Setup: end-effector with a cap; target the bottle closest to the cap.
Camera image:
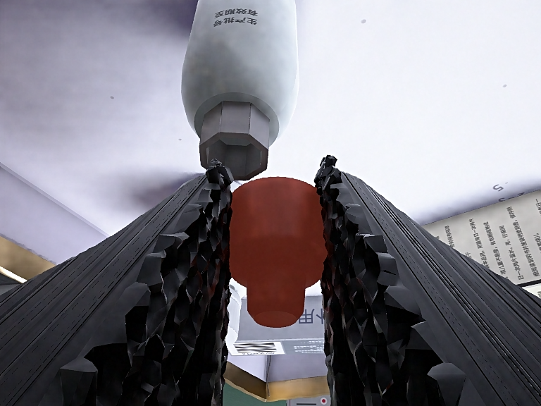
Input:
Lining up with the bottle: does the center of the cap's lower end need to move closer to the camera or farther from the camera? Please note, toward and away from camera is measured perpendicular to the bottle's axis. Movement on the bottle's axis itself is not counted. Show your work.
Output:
Leading end at [277, 209], bottle at [233, 158]
Gap along the axis ≈ 11.4 mm
Pushed straight on, it lands at [278, 164]
Its miss has a component of 3.5 px farther from the camera
Scale that way ≈ 3.49 px/mm
Offset = 3.5 / 3.49 = 1.0 mm
So: Closer

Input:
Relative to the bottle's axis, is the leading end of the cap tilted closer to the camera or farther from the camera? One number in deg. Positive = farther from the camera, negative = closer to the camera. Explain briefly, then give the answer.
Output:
Leading end at [277, 209]
20 mm back along its center line: [275, 313]
If it were straight, that would be at [275, 312]
The difference has a component of 0.8 px farther from the camera
At about 2.74 px/mm, that's 0.8 / 2.74 = 0.3 mm
Its rear end leans asin(0.3 / 20) = 1° that way, so its leading end points closer to the camera
So: -1

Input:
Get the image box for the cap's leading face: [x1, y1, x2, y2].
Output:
[225, 175, 328, 238]

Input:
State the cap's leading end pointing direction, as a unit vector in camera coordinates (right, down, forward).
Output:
[0.02, -0.79, 0.61]

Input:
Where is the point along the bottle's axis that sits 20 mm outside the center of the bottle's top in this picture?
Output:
[224, 243]

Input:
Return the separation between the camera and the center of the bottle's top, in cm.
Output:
8.5 cm

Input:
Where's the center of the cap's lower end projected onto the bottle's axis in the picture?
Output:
[228, 203]
